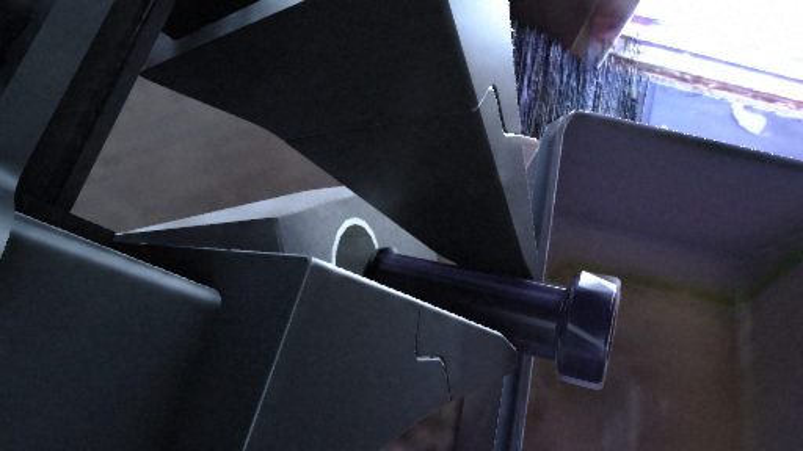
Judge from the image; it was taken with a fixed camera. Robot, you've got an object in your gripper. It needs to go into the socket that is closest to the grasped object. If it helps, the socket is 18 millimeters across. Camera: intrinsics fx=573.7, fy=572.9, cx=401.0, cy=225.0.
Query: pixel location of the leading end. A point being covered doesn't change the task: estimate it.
(376, 283)
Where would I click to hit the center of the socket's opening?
(358, 268)
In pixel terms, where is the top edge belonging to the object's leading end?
(382, 245)
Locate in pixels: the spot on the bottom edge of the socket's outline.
(360, 313)
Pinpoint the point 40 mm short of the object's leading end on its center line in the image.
(576, 327)
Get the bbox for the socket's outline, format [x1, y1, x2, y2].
[335, 224, 379, 312]
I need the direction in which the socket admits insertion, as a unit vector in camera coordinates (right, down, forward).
[-0.90, 0.08, 0.42]
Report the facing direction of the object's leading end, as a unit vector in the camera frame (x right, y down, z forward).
[-0.90, -0.15, 0.40]
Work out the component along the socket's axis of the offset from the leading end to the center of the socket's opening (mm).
2.9 mm
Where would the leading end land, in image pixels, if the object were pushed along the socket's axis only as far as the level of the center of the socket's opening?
(363, 283)
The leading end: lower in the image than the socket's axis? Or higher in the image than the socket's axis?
Lower
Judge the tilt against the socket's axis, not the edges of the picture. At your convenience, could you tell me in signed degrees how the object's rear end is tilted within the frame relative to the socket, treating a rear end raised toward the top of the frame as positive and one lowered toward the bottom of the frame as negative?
-14°
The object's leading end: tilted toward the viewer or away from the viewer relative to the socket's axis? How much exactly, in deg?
Toward, 1°
